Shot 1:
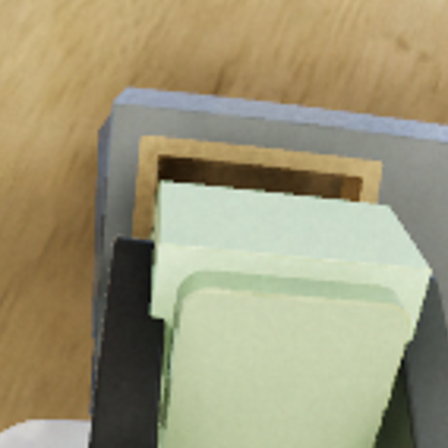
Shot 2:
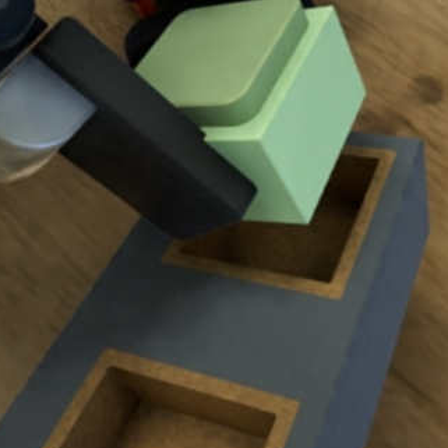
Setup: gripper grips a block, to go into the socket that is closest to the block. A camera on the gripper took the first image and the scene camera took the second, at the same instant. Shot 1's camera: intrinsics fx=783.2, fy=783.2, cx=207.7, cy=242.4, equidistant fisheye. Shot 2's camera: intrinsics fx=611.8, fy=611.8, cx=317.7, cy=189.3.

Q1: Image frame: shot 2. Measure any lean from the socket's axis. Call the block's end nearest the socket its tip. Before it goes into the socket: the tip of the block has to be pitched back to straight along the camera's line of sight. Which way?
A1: Away from the lens

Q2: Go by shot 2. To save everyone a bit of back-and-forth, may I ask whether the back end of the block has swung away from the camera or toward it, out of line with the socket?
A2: Away

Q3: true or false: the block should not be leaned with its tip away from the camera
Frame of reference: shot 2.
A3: false

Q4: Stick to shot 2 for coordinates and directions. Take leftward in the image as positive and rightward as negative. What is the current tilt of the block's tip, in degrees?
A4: -9.6°

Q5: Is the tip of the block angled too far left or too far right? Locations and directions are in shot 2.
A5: Too far right
